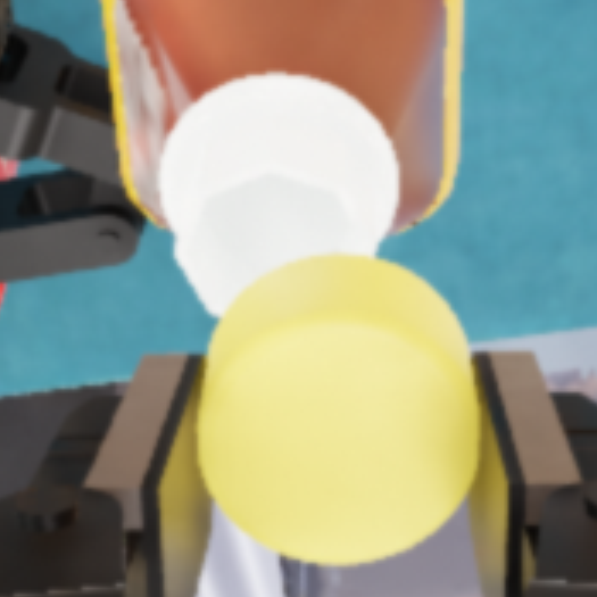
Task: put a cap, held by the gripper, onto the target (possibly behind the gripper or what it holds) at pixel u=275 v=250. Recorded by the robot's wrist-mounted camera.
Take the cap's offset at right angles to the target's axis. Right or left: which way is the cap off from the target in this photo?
It's off to the right.

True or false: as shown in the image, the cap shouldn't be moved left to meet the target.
False

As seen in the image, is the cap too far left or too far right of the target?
Too far right

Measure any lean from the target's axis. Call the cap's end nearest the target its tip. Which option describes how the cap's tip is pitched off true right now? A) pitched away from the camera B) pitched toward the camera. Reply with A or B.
A

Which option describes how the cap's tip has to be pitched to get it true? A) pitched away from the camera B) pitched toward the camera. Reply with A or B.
B

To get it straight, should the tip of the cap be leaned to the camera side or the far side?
Lean it 10.2° to the camera side.

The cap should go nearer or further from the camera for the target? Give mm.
Nearer, 5 mm.

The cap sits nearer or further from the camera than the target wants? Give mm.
Further, 5 mm.
